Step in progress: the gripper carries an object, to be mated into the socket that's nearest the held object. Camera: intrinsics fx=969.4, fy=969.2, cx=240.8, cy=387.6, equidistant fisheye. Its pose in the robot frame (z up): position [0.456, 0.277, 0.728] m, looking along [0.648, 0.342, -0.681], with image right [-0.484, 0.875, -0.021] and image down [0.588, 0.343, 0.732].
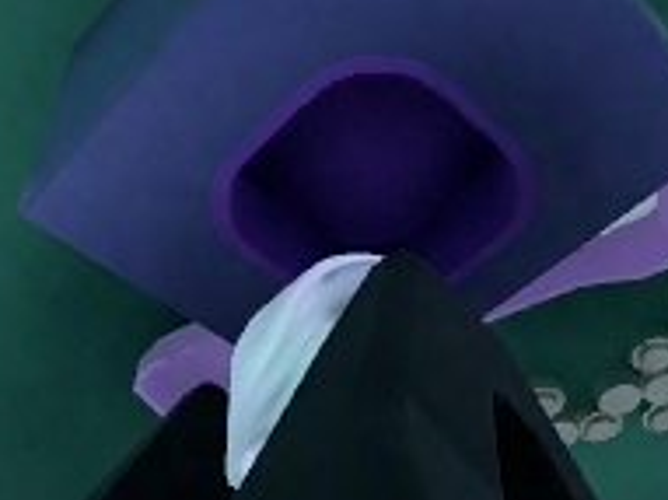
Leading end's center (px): (352, 328)
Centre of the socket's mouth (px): (375, 201)
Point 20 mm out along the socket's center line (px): (397, 360)
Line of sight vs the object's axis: 43.6°
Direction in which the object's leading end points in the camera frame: [0.01, -0.73, 0.68]
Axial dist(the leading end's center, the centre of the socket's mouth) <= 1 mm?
No
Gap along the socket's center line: 6 mm
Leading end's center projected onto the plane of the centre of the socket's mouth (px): (349, 287)
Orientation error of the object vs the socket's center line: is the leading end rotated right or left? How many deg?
Left, 0.5°
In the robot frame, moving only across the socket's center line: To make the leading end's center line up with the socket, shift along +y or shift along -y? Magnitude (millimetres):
-y, 4 mm
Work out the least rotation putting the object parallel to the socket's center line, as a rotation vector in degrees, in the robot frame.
[0, 0, 0]
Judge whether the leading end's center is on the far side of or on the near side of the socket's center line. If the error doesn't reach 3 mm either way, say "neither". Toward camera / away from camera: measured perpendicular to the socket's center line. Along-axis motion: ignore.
Far side
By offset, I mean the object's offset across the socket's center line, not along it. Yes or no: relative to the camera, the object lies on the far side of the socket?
Yes
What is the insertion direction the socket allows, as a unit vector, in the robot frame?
[0.00, 0.00, -1.00]
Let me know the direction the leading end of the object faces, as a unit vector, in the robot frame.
[0.01, -0.01, -1.00]
